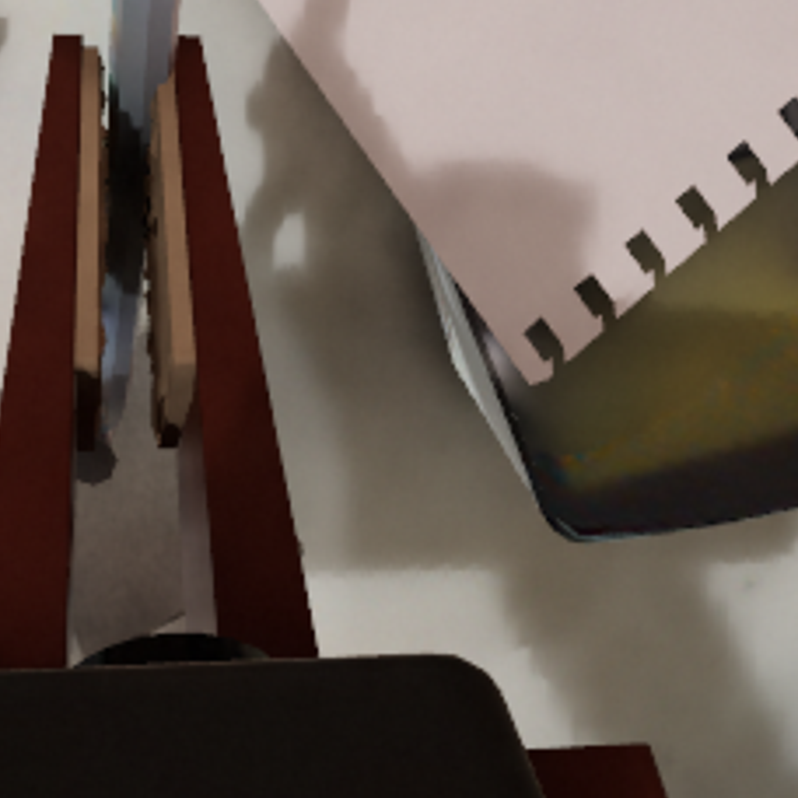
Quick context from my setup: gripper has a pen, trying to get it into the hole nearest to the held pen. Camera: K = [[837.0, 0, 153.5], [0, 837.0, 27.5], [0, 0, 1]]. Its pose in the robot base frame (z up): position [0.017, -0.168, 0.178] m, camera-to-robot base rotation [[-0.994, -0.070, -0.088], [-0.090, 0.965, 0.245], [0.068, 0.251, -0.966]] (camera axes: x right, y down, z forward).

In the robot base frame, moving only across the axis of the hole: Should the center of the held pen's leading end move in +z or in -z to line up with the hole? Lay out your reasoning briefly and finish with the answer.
Move right ≈ -2.2 mm, along [-1.00, -0.03, 0.04]
Move away from the camera ≈ 3.7 mm, along [-0.03, -0.36, -0.93]
z: -2.2 × 0.04 + 3.7 × -0.93 = -3.5 mm
Answer: -z
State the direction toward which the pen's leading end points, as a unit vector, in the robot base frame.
[-0.05, 0.93, -0.36]
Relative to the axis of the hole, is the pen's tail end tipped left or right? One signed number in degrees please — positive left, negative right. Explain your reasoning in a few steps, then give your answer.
Leading end at (106,441)
50 mm back along its center line: (114,263)
If it were straight, that would be at (116,262)
The difference has a component of 1.2 px left
At about 6.84 px/mm, that's 1.2 / 6.84 = 0.2 mm
Its tail end leans asin(0.2 / 50) = 0° that way
Answer: 0
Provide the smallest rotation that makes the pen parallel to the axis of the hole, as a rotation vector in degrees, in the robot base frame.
[0, 0, 0]
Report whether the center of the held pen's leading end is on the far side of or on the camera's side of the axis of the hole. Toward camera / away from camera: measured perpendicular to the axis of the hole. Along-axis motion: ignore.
camera's side
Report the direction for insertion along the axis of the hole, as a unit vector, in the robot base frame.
[-0.05, 0.93, -0.36]
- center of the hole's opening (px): (93,460)
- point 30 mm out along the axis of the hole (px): (96,372)
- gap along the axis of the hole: 14.2 mm
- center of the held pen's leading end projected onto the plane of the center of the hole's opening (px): (103,480)
